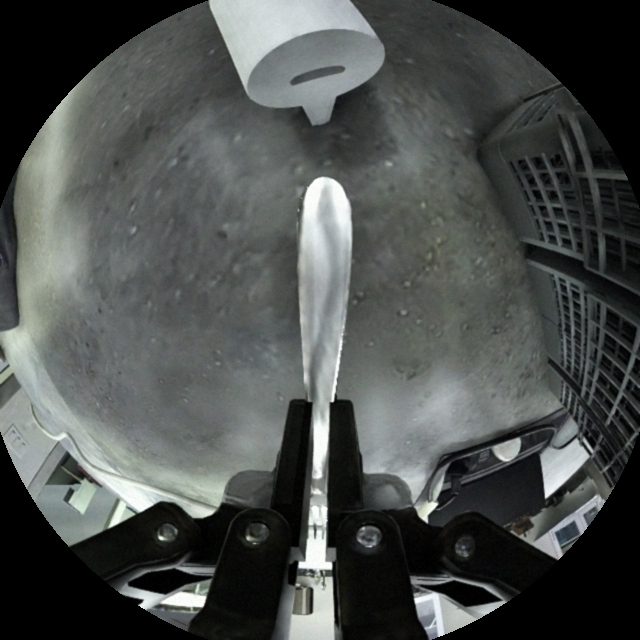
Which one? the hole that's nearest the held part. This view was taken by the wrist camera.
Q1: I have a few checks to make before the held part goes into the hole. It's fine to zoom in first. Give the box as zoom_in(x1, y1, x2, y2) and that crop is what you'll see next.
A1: zoom_in(110, 0, 500, 390)
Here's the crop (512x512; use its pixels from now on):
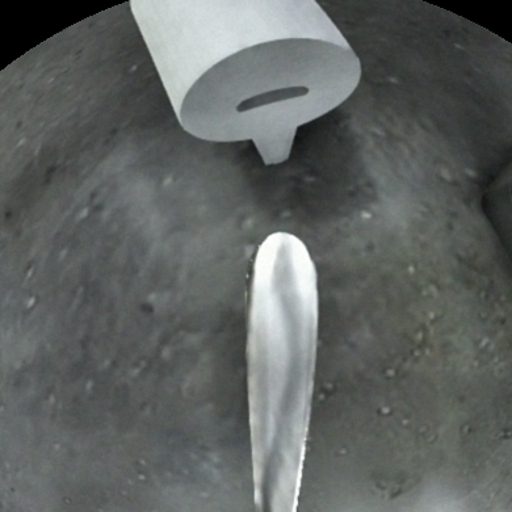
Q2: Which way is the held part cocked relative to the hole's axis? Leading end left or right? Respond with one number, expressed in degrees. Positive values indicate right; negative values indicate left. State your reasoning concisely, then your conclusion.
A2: Leading end at [282, 233]
30 mm back along its center line: [279, 401]
If it were straight, that would be at [335, 393]
The difference has a component of 54.4 px left
At about 5.35 px/mm, that's 54.4 / 5.35 = 10.2 mm
Its rear end leans asin(10.2 / 30) = 20° that way, so its leading end points right
Answer: 20
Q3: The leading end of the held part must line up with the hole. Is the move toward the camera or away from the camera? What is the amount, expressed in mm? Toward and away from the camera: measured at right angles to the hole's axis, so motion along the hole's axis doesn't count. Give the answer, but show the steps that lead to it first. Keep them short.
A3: Leading end at [282, 233], hole at [272, 96]
Gap along the axis ≈ 28.7 mm
Pushed straight in, it lands at [226, 103]
Its miss has a component of 9.6 px toward the camera
Scale that way ≈ 2.69 px/mm
Offset = 9.6 / 2.69 = 3.6 mm
Answer: 3.6 mm away
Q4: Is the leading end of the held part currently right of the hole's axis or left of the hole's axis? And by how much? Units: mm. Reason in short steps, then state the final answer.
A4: Leading end at [282, 233], hole at [272, 96]
Gap along the axis ≈ 28.7 mm
Pushed straight in, it lands at [226, 103]
Its miss has a component of 44.1 px left
Scale that way ≈ 5.56 px/mm
Offset = 44.1 / 5.56 = 7.9 mm
Answer: 7.9 mm left
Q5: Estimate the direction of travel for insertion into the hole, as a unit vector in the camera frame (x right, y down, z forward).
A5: [-0.33, -0.85, -0.40]
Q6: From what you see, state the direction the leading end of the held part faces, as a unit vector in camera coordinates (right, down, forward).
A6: [0.01, -0.90, -0.43]
